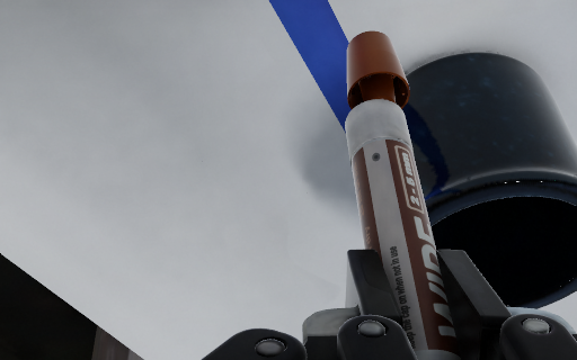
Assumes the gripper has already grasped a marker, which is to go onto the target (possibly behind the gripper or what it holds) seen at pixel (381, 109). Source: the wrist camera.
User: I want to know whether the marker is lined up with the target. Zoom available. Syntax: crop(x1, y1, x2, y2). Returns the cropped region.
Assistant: crop(330, 100, 450, 220)
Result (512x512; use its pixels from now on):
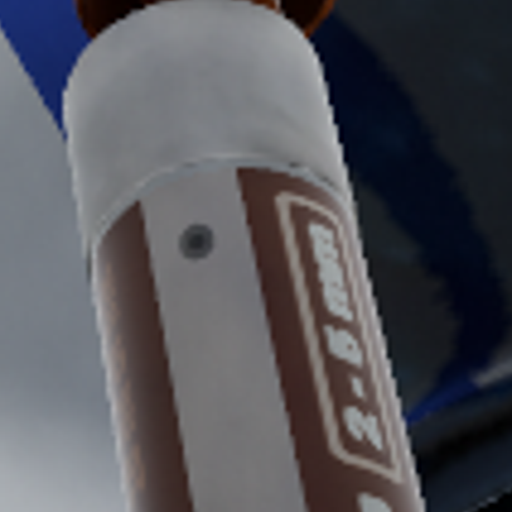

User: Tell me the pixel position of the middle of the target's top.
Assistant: (218, 37)

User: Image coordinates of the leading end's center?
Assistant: (191, 93)

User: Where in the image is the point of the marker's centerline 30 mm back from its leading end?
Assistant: (253, 408)

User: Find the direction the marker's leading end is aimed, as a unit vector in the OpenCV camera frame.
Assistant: [-0.04, -0.72, 0.70]

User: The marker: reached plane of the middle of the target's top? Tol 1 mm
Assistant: yes

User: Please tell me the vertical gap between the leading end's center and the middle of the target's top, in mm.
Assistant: 0.5 mm

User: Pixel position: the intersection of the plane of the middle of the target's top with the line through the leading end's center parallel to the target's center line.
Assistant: (190, 88)

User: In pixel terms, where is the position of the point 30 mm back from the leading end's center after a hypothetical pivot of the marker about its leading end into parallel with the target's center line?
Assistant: (251, 417)

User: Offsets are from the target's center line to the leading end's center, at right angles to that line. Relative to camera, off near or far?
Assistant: Far

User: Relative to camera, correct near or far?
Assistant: Near

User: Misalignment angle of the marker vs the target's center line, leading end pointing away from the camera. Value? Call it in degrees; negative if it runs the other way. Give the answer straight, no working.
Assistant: 1.5
